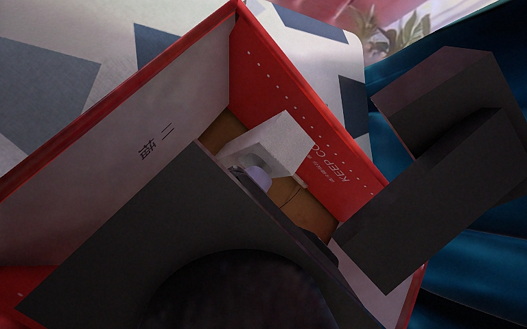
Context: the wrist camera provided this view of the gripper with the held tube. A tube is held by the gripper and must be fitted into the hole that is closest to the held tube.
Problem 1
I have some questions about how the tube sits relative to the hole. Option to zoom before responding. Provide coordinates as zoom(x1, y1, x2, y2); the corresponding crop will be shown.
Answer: zoom(210, 100, 310, 200)
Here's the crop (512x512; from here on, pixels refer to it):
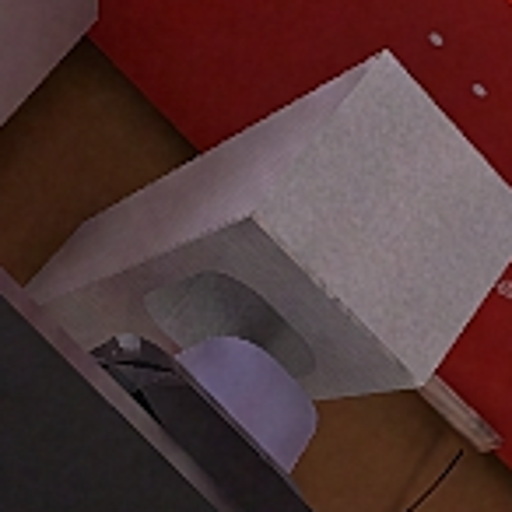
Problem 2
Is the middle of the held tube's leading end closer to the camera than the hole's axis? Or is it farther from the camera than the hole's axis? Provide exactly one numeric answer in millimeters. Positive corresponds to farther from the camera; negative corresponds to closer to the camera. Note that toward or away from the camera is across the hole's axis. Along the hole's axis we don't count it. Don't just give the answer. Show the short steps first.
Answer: Leading end at [219, 403], hole at [226, 332]
Gap along the axis ≈ 10.6 mm
Pushed straight in, it lands at [259, 351]
Its miss has a component of 5.7 px closer to the camera
Scale that way ≈ 2.43 px/mm
Offset = 5.7 / 2.43 = 2.3 mm
Answer: -2.3
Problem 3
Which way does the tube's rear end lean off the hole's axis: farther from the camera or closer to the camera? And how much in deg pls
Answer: closer, 14°
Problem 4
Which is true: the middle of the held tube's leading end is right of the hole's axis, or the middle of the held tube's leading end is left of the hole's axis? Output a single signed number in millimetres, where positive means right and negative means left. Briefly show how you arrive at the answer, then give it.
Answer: Leading end at [219, 403], hole at [226, 332]
Gap along the axis ≈ 10.6 mm
Pushed straight in, it lands at [259, 351]
Its miss has a component of 37.7 px right
Scale that way ≈ 6.51 px/mm
Offset = 37.7 / 6.51 = 5.8 mm
Answer: 5.8
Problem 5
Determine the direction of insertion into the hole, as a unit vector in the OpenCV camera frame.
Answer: [0.56, -0.73, 0.39]
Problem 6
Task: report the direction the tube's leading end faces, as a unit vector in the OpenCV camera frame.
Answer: [0.46, -0.66, 0.60]
